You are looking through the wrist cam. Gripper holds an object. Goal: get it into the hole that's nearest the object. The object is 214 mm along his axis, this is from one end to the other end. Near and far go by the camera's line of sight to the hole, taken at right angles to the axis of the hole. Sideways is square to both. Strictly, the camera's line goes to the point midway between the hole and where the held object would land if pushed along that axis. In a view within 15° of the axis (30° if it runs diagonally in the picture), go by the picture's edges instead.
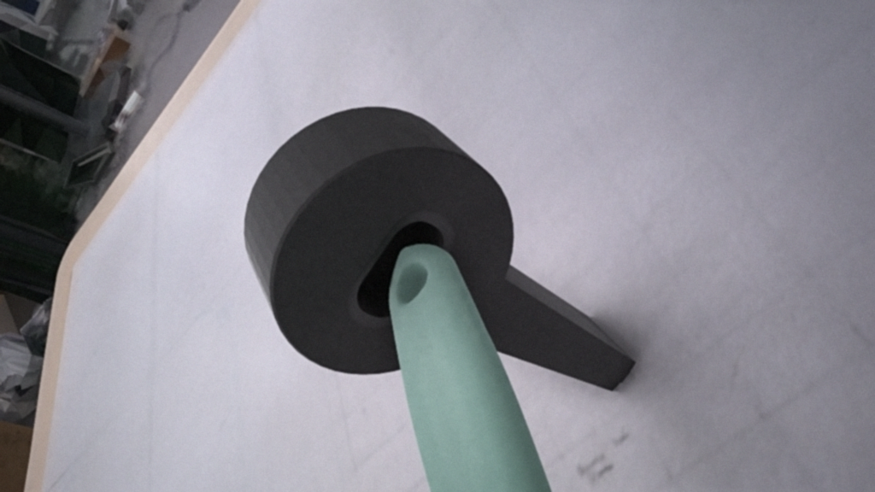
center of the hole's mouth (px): (400, 270)
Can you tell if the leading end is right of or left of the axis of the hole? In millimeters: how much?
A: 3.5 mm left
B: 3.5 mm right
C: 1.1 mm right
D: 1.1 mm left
B
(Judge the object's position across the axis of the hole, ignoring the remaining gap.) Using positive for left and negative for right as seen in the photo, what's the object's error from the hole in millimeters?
-3.5 mm
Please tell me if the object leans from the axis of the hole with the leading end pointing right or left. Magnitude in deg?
right, 14.4°
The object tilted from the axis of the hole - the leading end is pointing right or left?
right
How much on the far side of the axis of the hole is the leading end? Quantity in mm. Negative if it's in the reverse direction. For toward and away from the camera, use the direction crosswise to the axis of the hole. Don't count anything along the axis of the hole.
-2.2
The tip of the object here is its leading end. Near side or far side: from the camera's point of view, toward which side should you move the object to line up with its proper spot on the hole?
Far side
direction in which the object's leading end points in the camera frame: [-0.25, -0.68, 0.69]
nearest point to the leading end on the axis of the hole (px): (403, 274)
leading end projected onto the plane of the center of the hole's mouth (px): (410, 251)
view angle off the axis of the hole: 38.9°
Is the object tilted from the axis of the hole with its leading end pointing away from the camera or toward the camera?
toward
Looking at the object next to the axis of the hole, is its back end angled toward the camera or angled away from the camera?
away
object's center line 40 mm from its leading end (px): (478, 451)
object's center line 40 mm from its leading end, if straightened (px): (529, 399)
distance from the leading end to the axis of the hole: 4.1 mm
